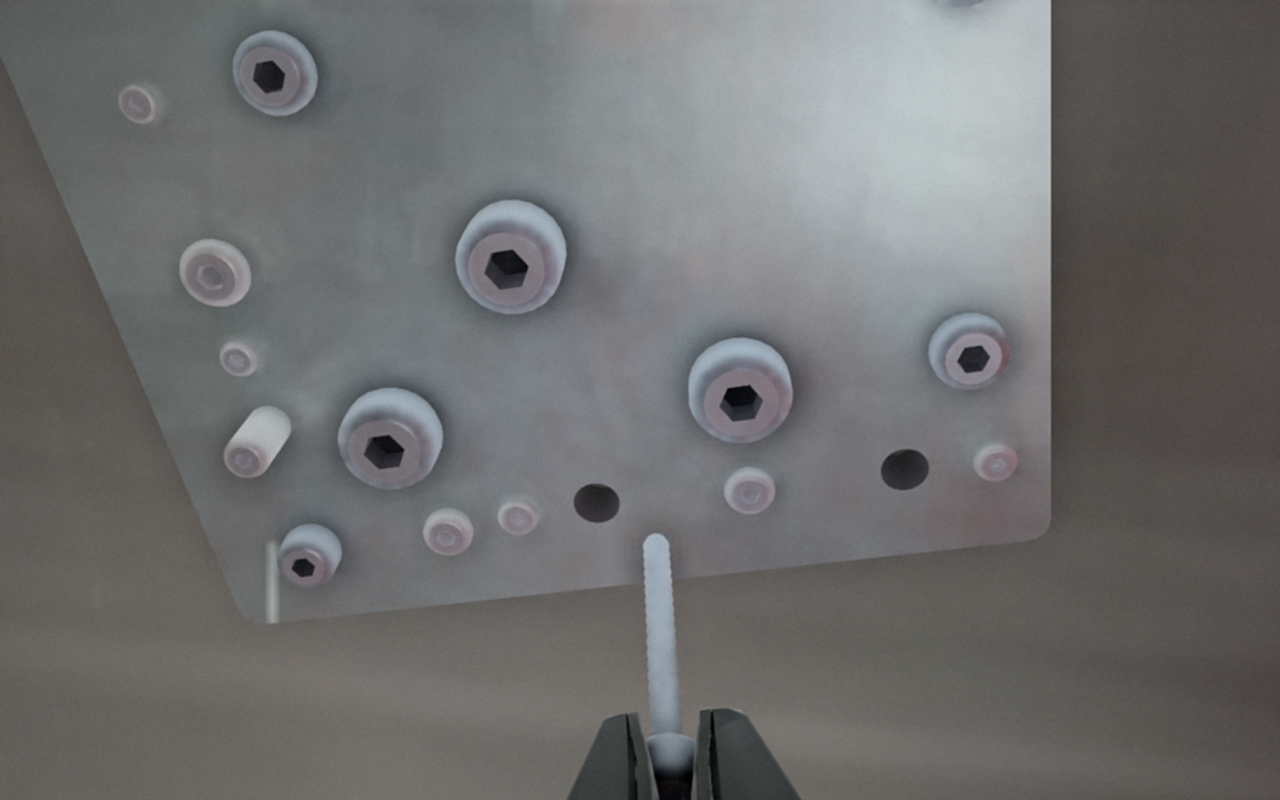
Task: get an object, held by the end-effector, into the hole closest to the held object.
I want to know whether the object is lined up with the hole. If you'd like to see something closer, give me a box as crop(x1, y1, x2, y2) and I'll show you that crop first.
crop(500, 420, 780, 700)
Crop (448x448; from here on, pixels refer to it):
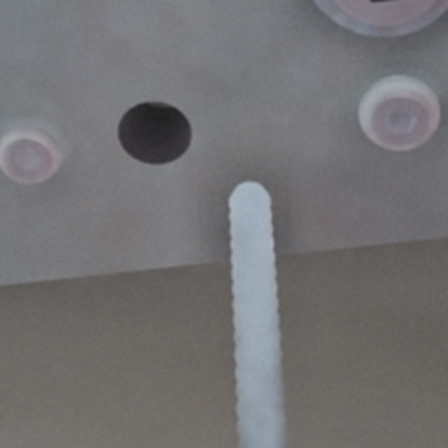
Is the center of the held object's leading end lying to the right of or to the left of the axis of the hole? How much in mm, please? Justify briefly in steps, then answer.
Leading end at [249, 196], hole at [154, 133]
Gap along the axis ≈ 8.4 mm
Pushed straight in, it lands at [252, 138]
Its miss has a component of 97.3 px to the right
Scale that way ≈ 12.01 px/mm
Offset = 97.3 / 12.01 = 8.1 mm
So: right, 8.1 mm
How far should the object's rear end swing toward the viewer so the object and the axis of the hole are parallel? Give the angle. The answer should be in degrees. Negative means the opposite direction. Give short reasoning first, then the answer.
If it were straight, the object would be seen about 35° from end-on
It's seen about 34° from end-on
Its rear end leans 35 - 34 = 1° toward the viewer, so its leading end points away from the viewer
So: -1
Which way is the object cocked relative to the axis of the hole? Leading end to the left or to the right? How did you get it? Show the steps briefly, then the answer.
Leading end at [249, 196]
20 mm back along its center line: [258, 359]
If it were straight, that would be at [242, 364]
The difference has a component of 15.4 px to the right
At about 14.64 px/mm, that's 15.4 / 14.64 = 1.1 mm
Its rear end leans asin(1.1 / 20) = 3° that way, so its leading end points to the left
So: left
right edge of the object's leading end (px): [270, 197]
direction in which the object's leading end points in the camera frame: [-0.02, -0.44, 0.90]
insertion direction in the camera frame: [0.04, -0.46, 0.89]
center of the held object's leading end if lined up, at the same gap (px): [146, 190]
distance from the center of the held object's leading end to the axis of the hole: 8.1 mm
